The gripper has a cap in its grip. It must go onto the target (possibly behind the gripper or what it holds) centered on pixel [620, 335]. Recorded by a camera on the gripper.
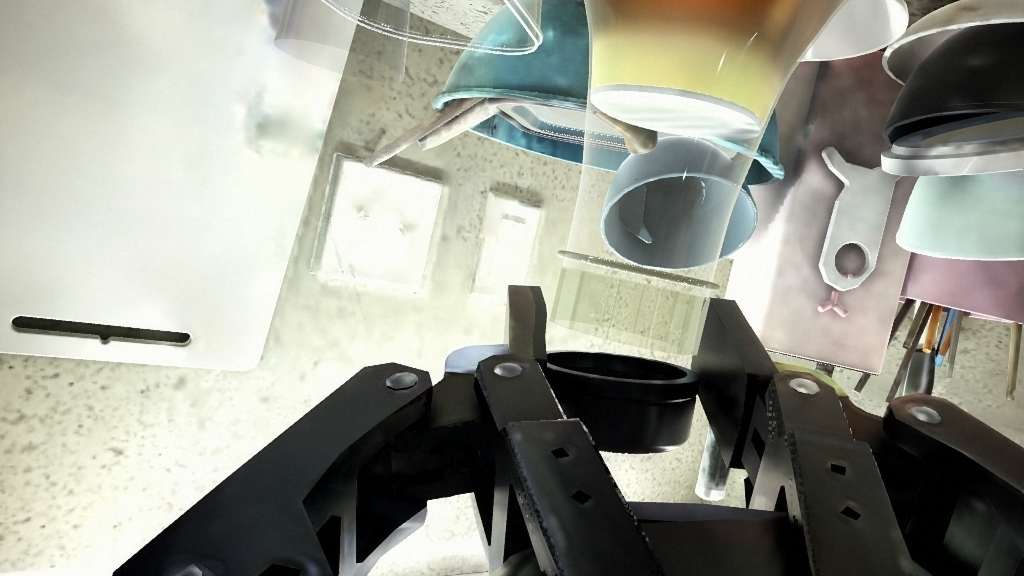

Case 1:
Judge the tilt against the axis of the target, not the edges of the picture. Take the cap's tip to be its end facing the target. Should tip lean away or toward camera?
away
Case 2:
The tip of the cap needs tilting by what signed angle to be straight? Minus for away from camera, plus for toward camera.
-2°
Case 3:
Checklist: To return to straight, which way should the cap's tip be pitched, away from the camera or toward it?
The tip should be pitched 2° away from the camera.
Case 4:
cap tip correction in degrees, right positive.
7
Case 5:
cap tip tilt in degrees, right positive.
-7
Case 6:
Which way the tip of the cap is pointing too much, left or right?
It points too much to the left.
